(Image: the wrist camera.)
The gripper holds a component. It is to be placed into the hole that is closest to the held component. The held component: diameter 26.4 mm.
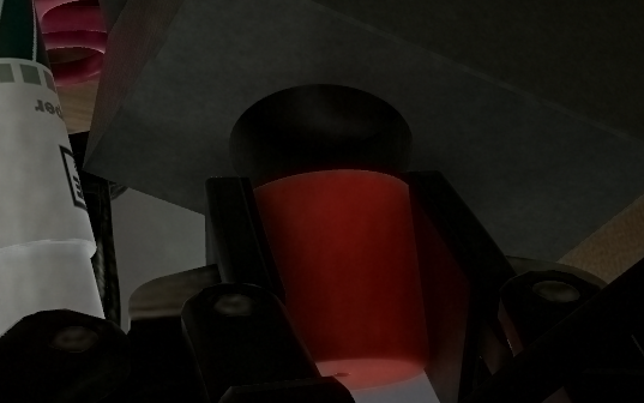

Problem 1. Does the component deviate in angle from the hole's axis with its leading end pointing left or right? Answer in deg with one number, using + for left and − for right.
6
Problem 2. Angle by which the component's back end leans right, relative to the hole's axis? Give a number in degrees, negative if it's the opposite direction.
6
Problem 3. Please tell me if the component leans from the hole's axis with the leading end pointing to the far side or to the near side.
near side
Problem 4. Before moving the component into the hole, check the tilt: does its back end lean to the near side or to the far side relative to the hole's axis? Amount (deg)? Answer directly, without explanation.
far side, 20°
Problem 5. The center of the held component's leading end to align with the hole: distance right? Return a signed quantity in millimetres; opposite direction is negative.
-0.5
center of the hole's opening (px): (319, 150)
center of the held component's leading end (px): (322, 203)
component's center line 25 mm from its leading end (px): (340, 366)
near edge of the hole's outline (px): (320, 84)
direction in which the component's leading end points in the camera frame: [-0.04, -0.94, 0.35]
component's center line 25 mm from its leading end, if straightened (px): (321, 341)
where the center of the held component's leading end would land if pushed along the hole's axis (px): (323, 150)
